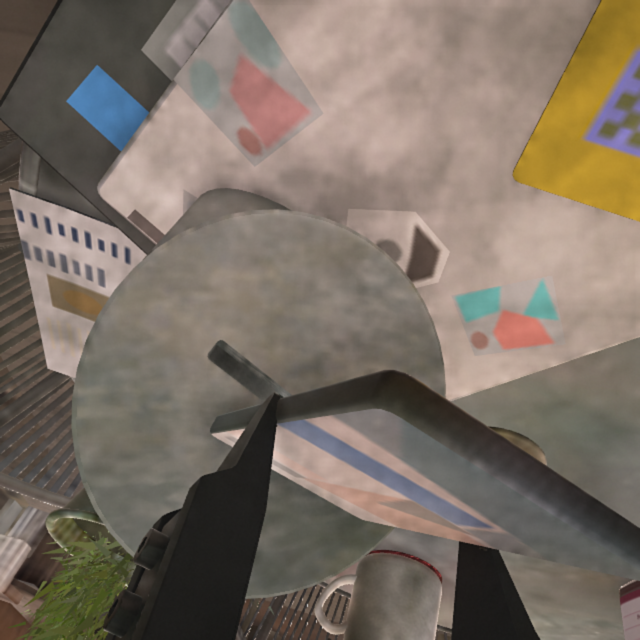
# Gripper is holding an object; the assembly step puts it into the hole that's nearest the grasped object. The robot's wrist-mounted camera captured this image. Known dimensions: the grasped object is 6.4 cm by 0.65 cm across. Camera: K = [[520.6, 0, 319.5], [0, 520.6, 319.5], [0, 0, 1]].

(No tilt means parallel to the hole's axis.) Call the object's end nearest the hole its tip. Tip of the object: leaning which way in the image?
Left
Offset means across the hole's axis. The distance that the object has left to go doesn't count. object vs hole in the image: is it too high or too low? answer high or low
low
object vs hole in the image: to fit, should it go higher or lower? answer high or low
high
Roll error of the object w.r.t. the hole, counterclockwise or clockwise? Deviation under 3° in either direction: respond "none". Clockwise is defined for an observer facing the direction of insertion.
Counterclockwise
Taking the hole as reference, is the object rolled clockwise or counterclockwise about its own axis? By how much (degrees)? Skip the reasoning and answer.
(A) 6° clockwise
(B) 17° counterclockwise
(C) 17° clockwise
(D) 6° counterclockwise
D
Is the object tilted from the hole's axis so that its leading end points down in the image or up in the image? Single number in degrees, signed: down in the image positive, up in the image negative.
14
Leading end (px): [291, 469]
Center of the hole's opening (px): [285, 404]
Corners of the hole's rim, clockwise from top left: [220, 338], [356, 446], [344, 463], [205, 356]
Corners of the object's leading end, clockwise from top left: [218, 416], [367, 501], [360, 519], [208, 433]
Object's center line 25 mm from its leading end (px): [322, 471]
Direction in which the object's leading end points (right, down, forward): [-0.42, 0.23, 0.88]
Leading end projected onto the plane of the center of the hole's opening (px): [284, 463]
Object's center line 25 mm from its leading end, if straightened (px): [319, 494]
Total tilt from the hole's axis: 15°
